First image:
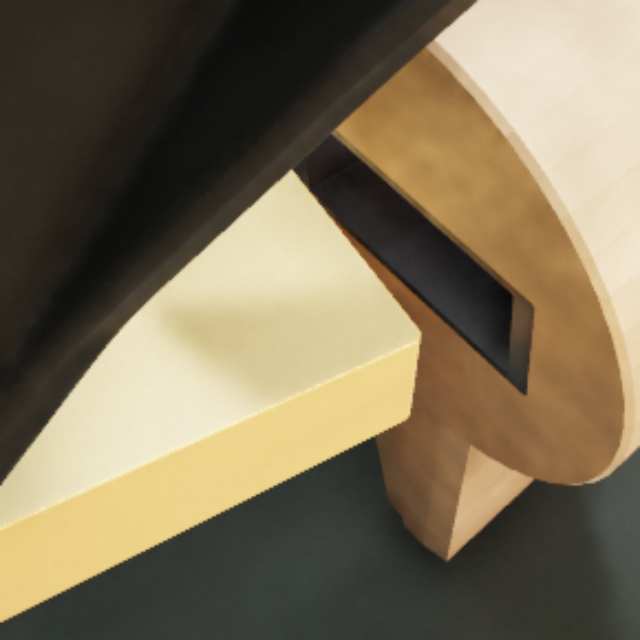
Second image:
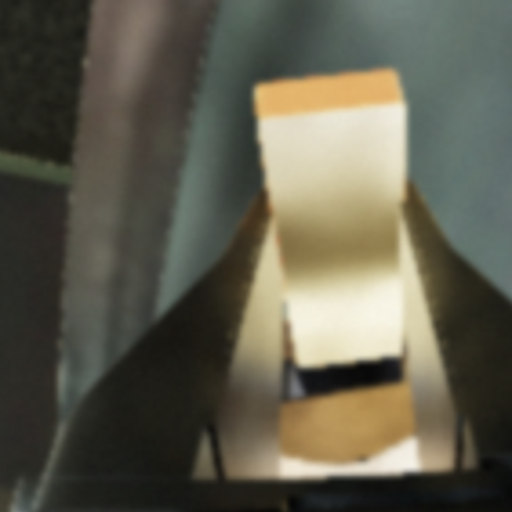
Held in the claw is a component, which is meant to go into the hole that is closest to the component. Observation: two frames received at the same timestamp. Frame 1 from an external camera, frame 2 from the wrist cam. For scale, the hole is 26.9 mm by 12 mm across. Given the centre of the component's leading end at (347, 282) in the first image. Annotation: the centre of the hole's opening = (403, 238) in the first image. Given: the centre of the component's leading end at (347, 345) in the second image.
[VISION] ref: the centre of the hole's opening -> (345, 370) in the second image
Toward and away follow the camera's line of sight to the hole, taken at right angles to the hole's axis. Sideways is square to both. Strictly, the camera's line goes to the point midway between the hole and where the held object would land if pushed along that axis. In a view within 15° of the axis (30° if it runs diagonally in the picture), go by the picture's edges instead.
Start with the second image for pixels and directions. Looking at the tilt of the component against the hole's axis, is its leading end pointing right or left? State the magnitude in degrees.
left, 8°
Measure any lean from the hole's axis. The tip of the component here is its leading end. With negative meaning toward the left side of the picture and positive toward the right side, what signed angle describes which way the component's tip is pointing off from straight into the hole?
-8°
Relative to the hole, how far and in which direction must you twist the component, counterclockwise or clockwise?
Twist it 5° clockwise.
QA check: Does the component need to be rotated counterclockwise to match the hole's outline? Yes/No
No
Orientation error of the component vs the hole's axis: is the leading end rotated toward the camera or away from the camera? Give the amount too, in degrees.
away, 12°
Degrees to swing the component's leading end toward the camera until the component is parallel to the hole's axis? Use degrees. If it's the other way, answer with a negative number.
12
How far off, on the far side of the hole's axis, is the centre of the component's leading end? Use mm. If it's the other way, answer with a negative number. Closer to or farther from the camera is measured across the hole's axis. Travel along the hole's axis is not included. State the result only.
3.4
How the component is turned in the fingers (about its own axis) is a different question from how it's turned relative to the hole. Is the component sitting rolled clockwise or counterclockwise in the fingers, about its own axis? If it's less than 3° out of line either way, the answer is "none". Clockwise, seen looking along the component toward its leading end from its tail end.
counterclockwise
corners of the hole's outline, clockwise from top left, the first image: (299, 104), (513, 295), (507, 373), (309, 190)
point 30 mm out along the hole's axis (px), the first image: (29, 491)
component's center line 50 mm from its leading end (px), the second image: (336, 196)
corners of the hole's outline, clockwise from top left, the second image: (290, 361), (400, 343), (403, 380), (288, 398)
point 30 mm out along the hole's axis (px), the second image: (312, 278)
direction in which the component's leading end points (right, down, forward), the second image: [0.00, 0.66, 0.75]
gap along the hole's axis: 4.4 mm
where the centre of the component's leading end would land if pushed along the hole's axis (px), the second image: (352, 357)
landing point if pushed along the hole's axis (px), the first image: (390, 252)
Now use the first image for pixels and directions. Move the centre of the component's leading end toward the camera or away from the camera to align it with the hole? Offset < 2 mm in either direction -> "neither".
toward
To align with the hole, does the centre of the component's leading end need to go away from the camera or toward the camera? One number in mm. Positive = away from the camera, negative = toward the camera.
-4.2
